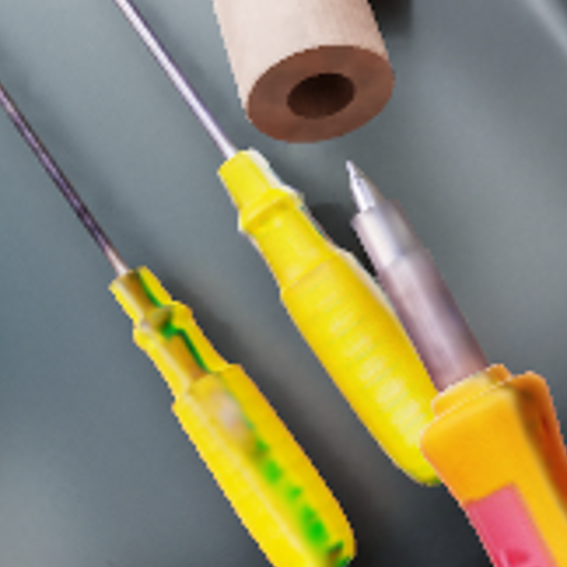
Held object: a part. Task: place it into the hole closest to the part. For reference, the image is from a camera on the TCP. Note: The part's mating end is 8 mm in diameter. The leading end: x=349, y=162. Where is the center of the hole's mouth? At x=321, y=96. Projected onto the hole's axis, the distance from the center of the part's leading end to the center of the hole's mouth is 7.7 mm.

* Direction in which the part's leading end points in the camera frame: [-0.48, -0.87, 0.14]
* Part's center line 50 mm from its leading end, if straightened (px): x=460, y=494
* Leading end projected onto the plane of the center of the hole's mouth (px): x=334, y=118
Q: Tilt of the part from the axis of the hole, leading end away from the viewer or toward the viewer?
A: Toward
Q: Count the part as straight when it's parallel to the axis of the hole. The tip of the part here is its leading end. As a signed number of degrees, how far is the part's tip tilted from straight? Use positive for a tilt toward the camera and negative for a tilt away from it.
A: +16°
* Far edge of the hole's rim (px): x=328, y=116
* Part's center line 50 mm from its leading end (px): x=520, y=483
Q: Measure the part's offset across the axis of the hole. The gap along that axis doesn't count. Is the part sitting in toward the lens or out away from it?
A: out
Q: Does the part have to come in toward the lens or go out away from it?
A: in
